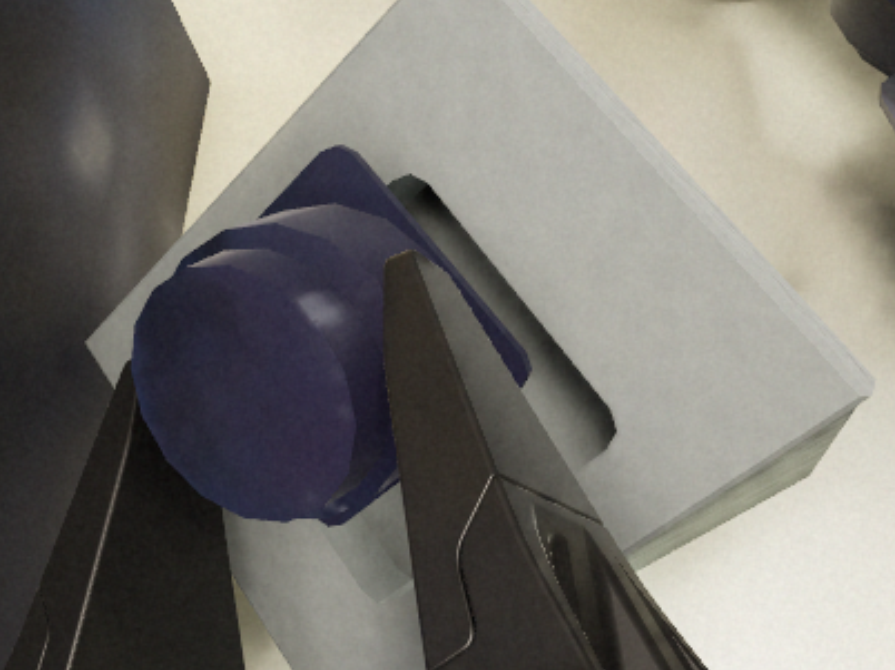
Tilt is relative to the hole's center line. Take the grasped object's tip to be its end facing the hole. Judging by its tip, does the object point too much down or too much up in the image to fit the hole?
up
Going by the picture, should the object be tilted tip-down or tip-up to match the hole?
tip-down
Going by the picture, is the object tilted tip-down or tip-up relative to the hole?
tip-up
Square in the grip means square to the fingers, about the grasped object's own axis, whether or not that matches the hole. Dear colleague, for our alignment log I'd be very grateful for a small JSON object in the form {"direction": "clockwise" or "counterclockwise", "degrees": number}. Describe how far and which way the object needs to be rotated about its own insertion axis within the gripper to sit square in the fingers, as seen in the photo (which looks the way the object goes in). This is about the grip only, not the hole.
{"direction": "clockwise", "degrees": 19.6}
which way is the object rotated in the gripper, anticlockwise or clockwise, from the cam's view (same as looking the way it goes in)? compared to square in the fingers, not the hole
anticlockwise
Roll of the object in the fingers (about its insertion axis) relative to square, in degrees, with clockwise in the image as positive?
-19.6°
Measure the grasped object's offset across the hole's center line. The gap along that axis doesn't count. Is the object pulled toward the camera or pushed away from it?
pushed
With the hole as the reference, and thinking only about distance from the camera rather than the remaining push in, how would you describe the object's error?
Further from the camera than the target
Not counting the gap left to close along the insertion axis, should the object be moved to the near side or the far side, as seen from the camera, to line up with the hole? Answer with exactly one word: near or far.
near
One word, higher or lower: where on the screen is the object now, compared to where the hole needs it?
higher
